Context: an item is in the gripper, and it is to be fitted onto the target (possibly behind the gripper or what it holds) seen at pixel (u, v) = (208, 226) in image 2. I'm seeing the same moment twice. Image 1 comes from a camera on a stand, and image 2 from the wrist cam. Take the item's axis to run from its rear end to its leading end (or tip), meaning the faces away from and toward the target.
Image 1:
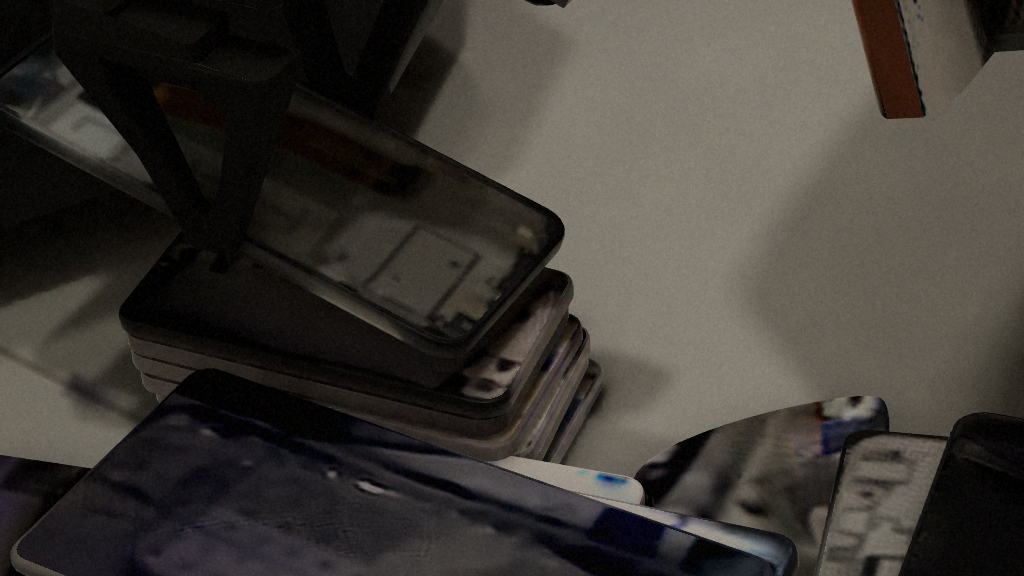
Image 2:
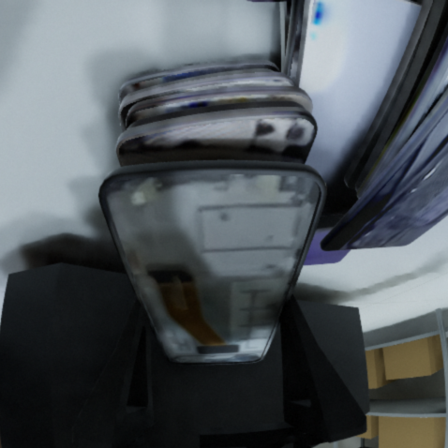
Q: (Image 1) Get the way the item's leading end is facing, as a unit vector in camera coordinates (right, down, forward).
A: [-0.24, 0.74, 0.63]
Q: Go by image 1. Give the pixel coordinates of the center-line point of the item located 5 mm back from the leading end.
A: x=275, y=160
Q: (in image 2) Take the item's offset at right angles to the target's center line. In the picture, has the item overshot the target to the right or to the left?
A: It has overshot to the right.
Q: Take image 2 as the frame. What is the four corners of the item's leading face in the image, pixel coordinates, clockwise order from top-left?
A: x=96, y=168, x=328, y=164, x=261, y=355, x=169, y=358
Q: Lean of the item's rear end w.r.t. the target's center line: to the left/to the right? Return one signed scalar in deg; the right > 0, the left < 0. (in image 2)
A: -1
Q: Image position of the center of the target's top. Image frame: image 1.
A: x=349, y=289
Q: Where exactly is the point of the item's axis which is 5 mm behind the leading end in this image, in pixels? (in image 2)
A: x=214, y=313
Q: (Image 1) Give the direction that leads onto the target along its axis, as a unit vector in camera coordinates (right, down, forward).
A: [0.07, 0.84, 0.54]
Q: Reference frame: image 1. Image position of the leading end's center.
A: x=271, y=173
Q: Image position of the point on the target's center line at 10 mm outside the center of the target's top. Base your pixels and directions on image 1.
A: x=345, y=261
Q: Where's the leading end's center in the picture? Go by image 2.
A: x=214, y=305
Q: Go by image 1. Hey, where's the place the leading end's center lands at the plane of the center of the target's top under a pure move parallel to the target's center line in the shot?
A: x=285, y=278
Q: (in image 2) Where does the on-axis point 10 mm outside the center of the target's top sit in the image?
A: x=209, y=243
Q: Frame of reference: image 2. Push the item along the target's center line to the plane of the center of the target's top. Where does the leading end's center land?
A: x=211, y=245
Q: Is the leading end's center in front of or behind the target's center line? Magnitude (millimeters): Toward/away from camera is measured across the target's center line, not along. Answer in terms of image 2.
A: Behind, 21.0 mm
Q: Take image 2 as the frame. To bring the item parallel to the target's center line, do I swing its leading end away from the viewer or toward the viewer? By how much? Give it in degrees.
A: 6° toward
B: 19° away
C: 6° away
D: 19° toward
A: D
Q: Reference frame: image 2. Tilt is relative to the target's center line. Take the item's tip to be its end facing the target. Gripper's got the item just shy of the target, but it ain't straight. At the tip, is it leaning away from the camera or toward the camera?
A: Away
